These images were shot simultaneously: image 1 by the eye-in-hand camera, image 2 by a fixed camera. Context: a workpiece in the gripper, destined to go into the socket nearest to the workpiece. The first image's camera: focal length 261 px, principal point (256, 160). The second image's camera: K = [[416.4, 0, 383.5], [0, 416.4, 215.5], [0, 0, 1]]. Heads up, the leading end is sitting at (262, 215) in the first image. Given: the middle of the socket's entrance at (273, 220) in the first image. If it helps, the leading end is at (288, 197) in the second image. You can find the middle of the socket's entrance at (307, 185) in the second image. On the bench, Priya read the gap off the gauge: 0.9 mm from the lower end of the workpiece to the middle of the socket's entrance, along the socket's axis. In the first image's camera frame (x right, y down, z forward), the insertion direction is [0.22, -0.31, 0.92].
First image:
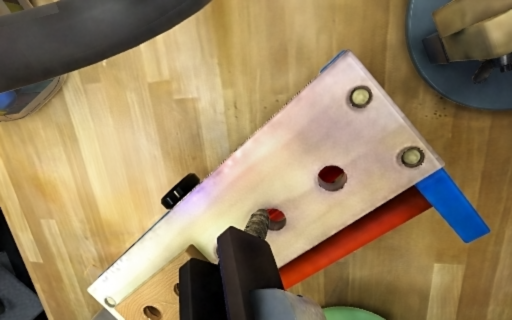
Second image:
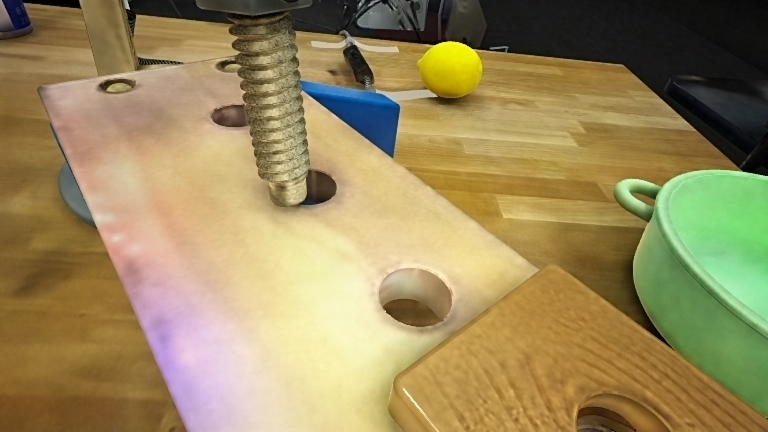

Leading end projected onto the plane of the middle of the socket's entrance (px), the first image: (262, 214)
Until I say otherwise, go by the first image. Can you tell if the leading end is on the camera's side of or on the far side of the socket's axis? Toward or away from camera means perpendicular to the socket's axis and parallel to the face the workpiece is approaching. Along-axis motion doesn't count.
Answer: Camera's side
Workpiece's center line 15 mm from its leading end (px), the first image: (257, 227)
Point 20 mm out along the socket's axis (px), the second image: (306, 111)
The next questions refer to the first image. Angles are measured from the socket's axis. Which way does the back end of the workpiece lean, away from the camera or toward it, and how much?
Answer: Toward the camera, 5 degrees.
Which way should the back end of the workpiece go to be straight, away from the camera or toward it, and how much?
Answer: Away from the camera, 5 degrees.
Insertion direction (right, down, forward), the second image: [-0.10, 0.75, 0.65]
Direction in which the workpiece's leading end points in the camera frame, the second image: [-0.02, 0.77, 0.64]
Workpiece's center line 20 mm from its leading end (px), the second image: (276, 118)
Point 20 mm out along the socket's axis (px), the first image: (267, 241)
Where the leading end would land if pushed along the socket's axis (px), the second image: (289, 200)
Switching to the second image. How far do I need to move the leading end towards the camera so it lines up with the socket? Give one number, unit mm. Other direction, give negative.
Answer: -5.4
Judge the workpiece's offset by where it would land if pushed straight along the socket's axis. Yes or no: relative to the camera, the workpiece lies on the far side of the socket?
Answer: No
